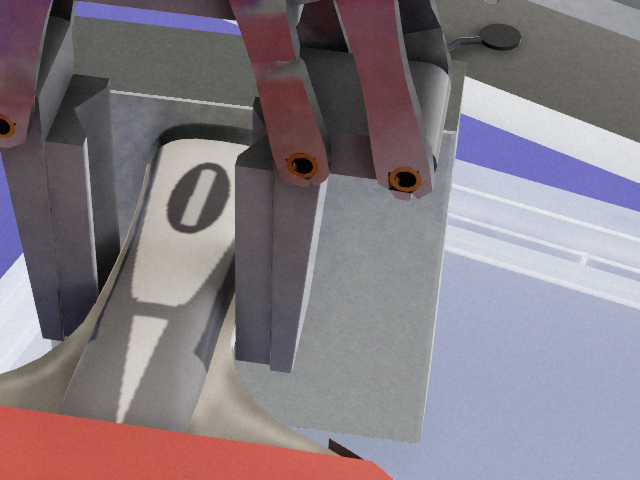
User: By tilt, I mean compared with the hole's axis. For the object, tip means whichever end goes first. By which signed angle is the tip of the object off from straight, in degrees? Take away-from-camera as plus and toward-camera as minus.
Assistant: +7°
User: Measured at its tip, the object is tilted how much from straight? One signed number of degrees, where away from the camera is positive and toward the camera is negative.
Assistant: +7°
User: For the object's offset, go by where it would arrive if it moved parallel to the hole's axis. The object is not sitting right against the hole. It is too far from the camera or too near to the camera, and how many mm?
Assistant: Too far from the camera, by 3 mm.
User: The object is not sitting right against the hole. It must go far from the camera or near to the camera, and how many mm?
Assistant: Near to the camera, by 3 mm.
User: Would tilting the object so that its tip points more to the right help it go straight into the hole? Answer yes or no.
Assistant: no
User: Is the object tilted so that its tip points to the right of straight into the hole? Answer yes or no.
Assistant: yes
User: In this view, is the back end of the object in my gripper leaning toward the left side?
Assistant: Yes
